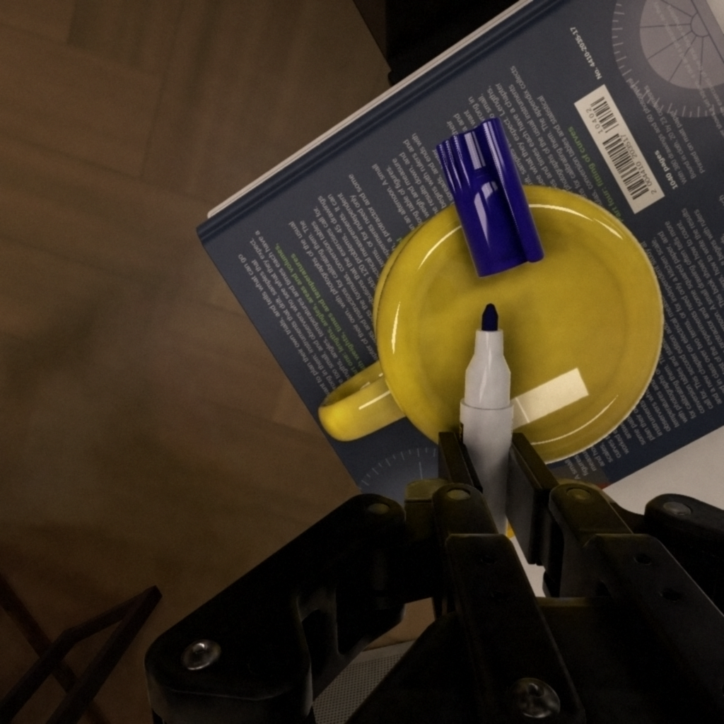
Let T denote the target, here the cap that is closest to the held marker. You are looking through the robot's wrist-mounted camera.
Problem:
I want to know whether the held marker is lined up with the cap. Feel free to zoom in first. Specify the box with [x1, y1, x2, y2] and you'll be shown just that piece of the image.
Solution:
[370, 240, 570, 440]
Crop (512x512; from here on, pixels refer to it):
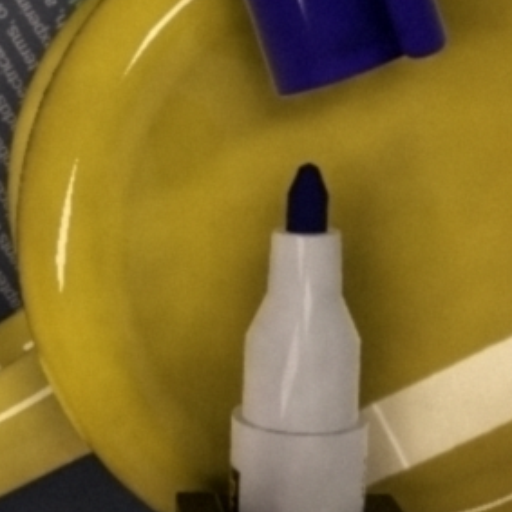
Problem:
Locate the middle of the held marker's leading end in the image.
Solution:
(309, 162)
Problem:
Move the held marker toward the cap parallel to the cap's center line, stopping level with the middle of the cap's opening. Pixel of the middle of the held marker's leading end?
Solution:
(288, 98)
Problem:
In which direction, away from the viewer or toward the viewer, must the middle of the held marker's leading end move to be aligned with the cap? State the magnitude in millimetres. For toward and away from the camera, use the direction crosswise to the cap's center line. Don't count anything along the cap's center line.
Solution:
Unclear from this view: probably between 0.0 mm and 10.0 mm away. I'd look again from closer, or from another side.
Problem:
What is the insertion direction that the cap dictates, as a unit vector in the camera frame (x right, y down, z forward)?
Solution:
[-0.35, -0.93, -0.15]
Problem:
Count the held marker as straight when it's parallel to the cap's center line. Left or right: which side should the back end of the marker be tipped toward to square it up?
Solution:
Right
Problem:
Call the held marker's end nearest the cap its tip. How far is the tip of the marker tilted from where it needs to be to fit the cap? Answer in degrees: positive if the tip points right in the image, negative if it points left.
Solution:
+20°
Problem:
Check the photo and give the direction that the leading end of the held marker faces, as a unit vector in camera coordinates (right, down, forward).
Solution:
[-0.01, -0.98, -0.22]
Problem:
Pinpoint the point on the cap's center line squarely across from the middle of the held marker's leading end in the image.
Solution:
(367, 136)
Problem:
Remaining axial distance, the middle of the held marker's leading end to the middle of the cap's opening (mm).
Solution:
7.2 mm
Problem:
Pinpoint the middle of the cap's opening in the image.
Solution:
(347, 73)
